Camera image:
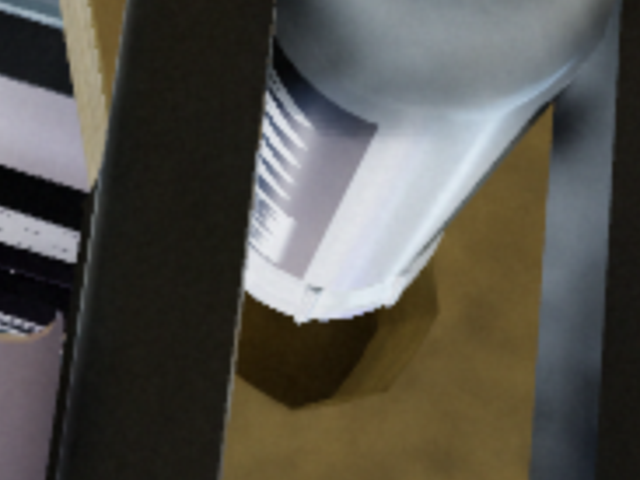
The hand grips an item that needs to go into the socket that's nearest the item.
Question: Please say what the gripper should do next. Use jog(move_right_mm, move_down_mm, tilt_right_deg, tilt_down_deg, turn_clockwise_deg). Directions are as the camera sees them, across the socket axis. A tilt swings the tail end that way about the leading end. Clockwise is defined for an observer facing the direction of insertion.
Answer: jog(5.0, 4.4, 5, 3, 0)

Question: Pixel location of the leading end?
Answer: (323, 203)

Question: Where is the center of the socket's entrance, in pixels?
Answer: (318, 286)

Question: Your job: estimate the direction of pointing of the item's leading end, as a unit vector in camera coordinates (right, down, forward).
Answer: [-0.13, 0.15, 0.98]

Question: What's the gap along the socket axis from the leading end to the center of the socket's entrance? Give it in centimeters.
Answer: Unclear from nearly end-on: about 2.50 to 4.90 cm. A side view would settle it.

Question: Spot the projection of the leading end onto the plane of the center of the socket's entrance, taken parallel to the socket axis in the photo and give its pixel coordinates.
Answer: (266, 239)
